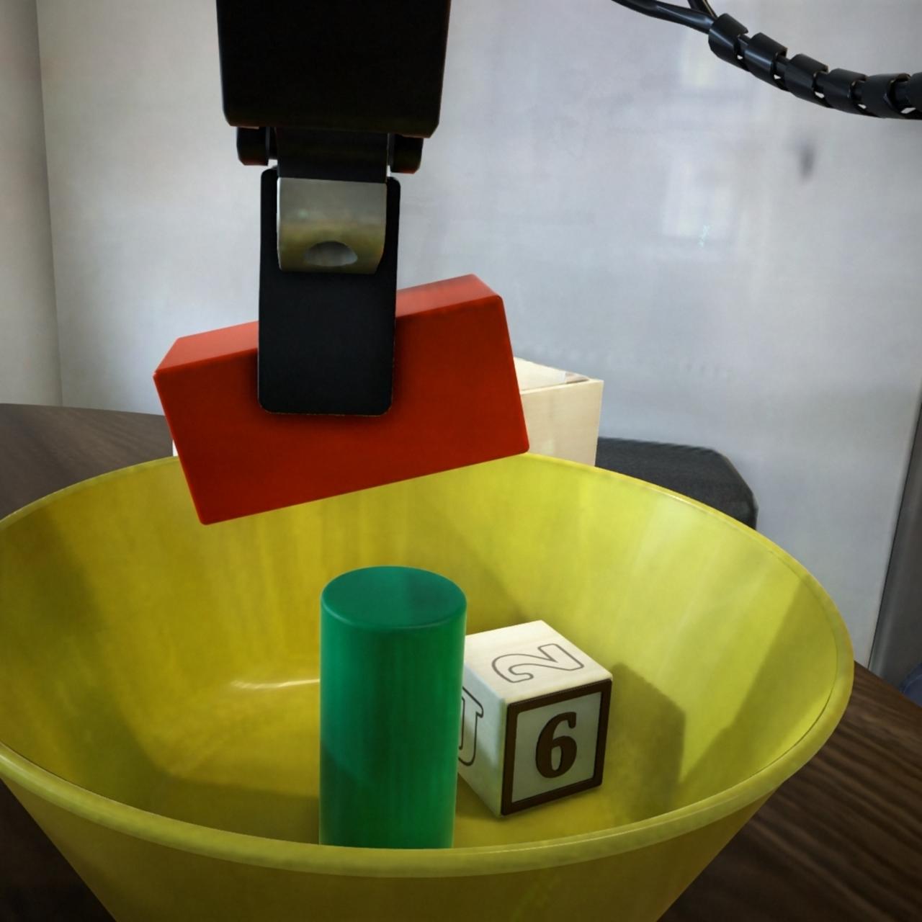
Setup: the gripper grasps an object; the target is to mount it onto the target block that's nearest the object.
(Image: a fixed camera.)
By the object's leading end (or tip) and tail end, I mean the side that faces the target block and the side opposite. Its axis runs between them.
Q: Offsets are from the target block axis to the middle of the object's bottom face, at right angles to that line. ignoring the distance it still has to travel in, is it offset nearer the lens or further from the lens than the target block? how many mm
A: further from the lens, 4.3 mm
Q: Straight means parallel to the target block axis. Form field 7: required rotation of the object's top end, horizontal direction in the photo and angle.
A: Right, 15°
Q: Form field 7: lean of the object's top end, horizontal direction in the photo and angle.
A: Left, 15°
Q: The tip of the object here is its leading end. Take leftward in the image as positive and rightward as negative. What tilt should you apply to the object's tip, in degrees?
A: 15°
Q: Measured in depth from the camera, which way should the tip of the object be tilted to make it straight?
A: Toward the camera
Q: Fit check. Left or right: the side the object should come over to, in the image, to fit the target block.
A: Right
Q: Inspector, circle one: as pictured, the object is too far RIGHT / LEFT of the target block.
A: Left
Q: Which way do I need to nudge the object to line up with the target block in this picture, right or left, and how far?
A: Right, 6.7 mm
